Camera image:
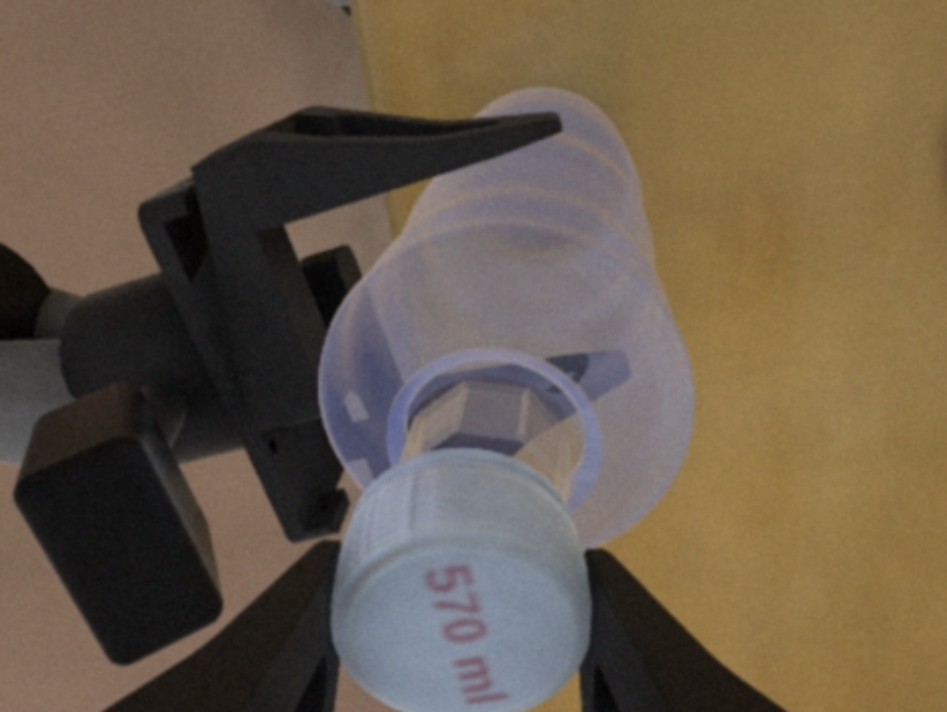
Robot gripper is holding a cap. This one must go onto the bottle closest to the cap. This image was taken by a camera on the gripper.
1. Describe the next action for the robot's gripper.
Swing the cap's tail end 7° left and 3° to the near side, pivoting on its leading end. Move the cap 0.2 cm right. Then push it straight on.
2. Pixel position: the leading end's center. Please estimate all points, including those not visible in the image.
(461, 539)
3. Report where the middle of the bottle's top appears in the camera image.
(481, 502)
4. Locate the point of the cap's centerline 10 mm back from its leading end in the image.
(461, 589)
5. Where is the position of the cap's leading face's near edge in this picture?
(480, 446)
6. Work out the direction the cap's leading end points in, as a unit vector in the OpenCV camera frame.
[0.02, -0.46, 0.89]
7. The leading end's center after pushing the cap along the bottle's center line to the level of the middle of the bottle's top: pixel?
(469, 502)
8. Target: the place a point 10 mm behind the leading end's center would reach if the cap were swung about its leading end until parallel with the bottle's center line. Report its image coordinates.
(452, 585)
